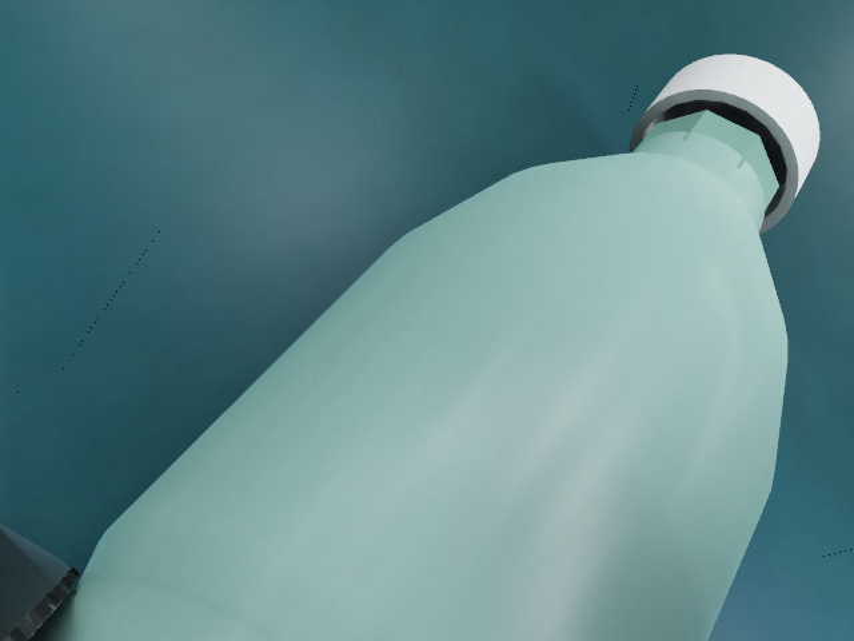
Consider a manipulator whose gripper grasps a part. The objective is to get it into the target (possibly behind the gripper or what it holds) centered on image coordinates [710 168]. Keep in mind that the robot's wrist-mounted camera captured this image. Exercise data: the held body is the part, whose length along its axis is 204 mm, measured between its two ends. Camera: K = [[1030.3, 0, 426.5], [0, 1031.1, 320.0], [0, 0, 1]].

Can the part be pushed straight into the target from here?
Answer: No. Move the part 0.5 mm away from the camera. Then guide it straight in.
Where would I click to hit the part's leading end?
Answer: [705, 175]
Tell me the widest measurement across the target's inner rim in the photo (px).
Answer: 151
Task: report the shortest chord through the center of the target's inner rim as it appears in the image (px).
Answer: 126
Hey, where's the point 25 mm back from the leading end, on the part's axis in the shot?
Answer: [653, 252]
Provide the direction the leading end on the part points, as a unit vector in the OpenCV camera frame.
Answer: [0.51, -0.57, 0.65]
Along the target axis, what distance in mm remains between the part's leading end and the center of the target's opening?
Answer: 3.2 mm
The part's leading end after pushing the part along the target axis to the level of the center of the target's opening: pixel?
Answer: [711, 166]
